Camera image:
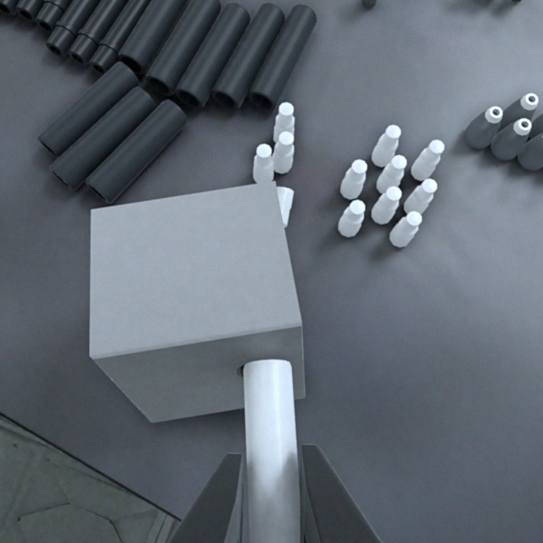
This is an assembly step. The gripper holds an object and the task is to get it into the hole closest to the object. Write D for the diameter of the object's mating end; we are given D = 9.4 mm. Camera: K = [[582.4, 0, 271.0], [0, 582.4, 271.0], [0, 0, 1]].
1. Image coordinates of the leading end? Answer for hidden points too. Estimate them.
[267, 364]

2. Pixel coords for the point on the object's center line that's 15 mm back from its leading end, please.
[271, 442]

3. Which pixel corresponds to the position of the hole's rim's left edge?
[235, 372]

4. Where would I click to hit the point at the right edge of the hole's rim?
[282, 365]

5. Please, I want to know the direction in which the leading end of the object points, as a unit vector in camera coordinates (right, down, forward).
[-0.05, -0.94, 0.35]

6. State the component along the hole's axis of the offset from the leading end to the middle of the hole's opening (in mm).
2.6

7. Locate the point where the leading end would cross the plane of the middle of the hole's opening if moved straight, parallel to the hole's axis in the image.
[265, 352]

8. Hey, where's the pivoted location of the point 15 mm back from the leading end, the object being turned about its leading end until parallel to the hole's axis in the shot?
[278, 440]

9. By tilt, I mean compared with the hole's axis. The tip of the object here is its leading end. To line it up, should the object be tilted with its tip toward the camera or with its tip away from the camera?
Tilt it 9° with its tip away from the camera.

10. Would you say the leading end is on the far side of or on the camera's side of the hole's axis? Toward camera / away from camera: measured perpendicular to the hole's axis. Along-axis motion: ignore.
camera's side

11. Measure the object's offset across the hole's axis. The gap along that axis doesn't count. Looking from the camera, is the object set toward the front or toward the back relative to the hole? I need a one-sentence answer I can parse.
It is set toward the front.

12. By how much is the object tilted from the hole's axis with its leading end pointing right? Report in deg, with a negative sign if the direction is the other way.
6

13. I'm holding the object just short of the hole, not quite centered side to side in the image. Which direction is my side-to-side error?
Rightward.

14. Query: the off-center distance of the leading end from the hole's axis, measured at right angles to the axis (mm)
9.4
